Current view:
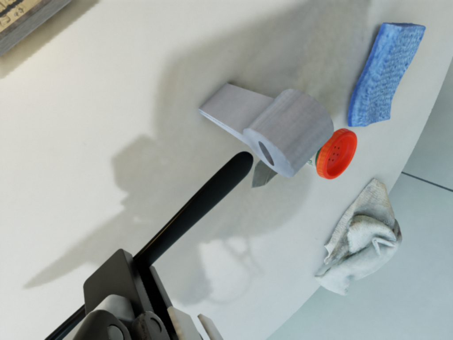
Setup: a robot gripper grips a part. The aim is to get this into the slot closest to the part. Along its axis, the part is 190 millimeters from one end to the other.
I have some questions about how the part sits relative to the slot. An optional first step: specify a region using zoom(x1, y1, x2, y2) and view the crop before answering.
zoom(170, 110, 310, 250)
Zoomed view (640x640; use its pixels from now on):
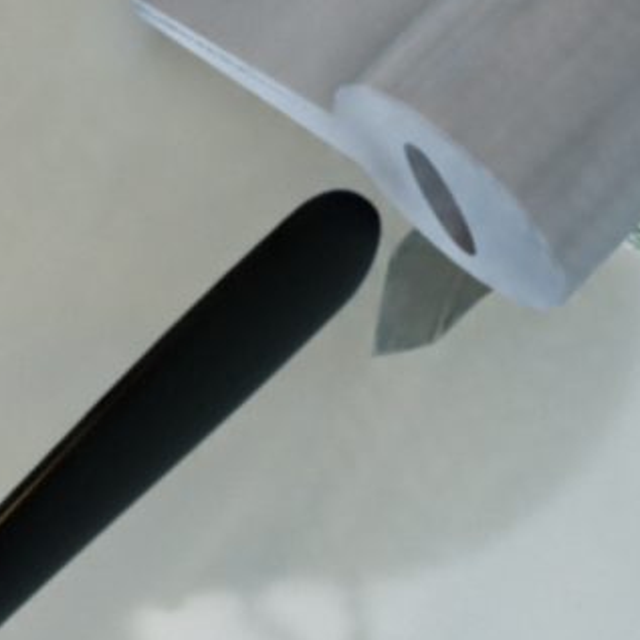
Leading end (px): x=373, y=211
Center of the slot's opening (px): x=441, y=203
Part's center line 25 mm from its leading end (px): x=233, y=345
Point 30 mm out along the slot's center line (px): x=269, y=376
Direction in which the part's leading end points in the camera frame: [0.71, -0.67, 0.24]
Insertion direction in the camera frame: [0.71, -0.70, 0.09]
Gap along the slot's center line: 6 mm
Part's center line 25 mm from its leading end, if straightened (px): x=234, y=350
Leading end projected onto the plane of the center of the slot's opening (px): x=405, y=179
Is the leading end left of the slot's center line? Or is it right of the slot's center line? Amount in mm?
5 mm left
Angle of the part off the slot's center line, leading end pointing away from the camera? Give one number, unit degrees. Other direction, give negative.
9
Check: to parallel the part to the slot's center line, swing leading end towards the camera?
Yes
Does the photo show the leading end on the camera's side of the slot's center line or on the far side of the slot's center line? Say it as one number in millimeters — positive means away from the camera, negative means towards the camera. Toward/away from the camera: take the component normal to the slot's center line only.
4
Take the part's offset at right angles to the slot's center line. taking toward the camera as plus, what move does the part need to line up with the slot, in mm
+4 mm
